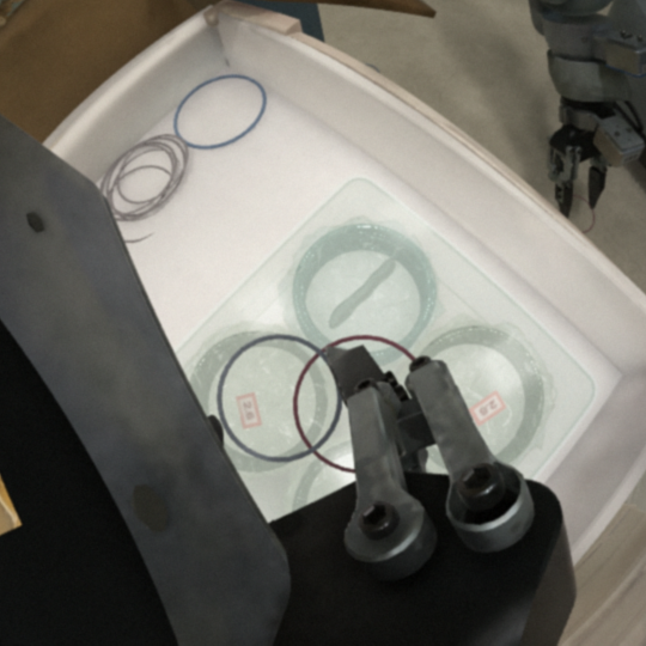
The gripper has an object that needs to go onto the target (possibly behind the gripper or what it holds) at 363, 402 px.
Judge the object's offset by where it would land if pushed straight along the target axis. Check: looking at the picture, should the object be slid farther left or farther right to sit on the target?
Farther right
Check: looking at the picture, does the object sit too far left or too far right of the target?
Too far left
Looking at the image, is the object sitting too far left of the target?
Yes
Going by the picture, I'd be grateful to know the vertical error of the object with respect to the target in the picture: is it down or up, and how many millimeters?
Up, 2 mm
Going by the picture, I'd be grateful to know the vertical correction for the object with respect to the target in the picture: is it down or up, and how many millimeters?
Down, 2 mm
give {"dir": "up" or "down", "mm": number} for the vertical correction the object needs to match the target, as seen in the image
{"dir": "down", "mm": 2}
